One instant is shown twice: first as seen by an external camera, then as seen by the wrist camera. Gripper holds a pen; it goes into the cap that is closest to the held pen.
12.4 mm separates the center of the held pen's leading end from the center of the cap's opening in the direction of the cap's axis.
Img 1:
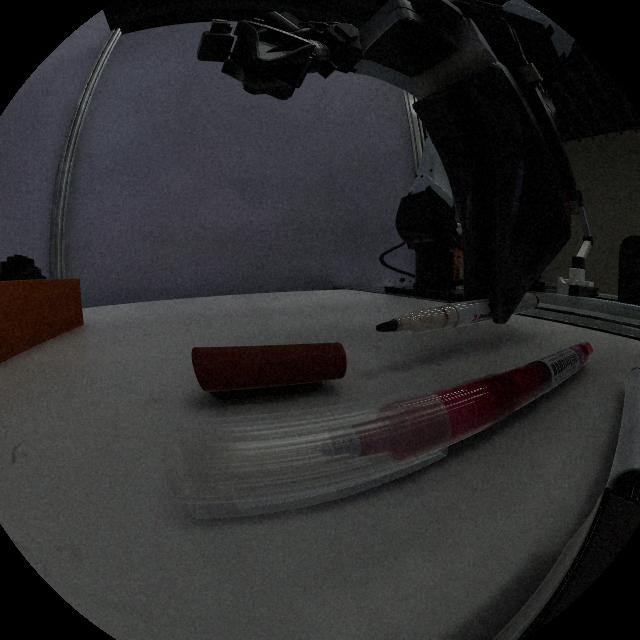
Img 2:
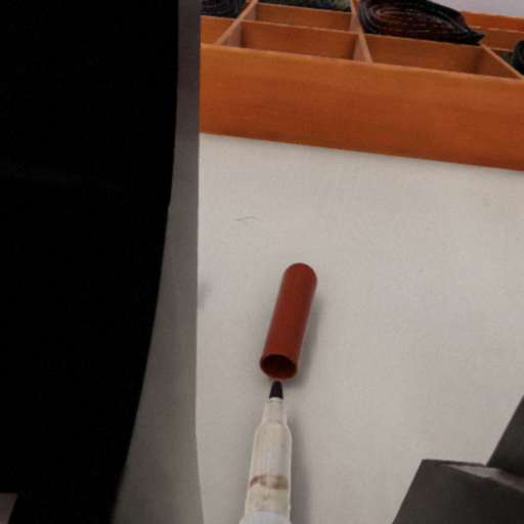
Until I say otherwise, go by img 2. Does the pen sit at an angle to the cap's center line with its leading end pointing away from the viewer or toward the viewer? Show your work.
If it were straight, the pen would be seen about 50° from end-on
It's seen about 47° from end-on
Its back end leans 50 - 47 = 3° toward the viewer, so its leading end points away from the viewer
Answer: away
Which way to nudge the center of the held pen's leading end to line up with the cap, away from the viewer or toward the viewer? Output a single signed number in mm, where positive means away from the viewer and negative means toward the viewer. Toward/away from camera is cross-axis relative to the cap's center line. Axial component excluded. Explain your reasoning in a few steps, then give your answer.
Img 2: leading end at (277, 381), cap at (278, 367)
Img 1: leading end at (376, 328), cap at (340, 360)
Let g be the gap along the axis, d the offset away from img 2's camera, and s the offset to the right in img 2
s ≈ 0.7 mm
In img 2 it looks 3.4 mm out along the axis: 0.75 g + 0.66 d = 3.4
In img 1 it looks -8.7 mm across the axis (down is positive): 0.96 d - 0.27 s = -8.7
Solving: g = 12.3 mm, d = -8.9 mm
Answer: 8.9
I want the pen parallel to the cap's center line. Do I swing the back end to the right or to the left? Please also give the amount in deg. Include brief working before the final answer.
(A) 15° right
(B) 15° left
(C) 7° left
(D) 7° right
Leading end at (277, 381)
30 mm back along its center line: (268, 493)
If it were straight, that would be at (249, 494)
The difference has a component of 17.8 px to the right
At about 5.02 px/mm, that's 17.8 / 5.02 = 3.5 mm
Its back end leans asin(3.5 / 30) = 7° that way, so its leading end points to the left
Answer: C
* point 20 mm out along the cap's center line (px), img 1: (396, 354)
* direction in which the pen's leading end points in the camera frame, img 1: [-0.91, 0.11, -0.39]
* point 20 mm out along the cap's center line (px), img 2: (263, 426)
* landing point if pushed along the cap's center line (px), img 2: (285, 346)
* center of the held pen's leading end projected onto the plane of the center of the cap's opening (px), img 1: (339, 330)
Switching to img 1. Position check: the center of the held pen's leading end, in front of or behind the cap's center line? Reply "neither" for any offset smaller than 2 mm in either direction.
neither
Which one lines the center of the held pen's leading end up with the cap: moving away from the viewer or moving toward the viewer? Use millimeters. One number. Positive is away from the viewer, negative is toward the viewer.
1.2
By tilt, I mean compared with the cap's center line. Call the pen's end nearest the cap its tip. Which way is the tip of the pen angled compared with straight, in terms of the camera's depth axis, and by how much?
Toward the camera, 6°
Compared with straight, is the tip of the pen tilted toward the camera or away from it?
The tip is tilted 6° toward the camera.
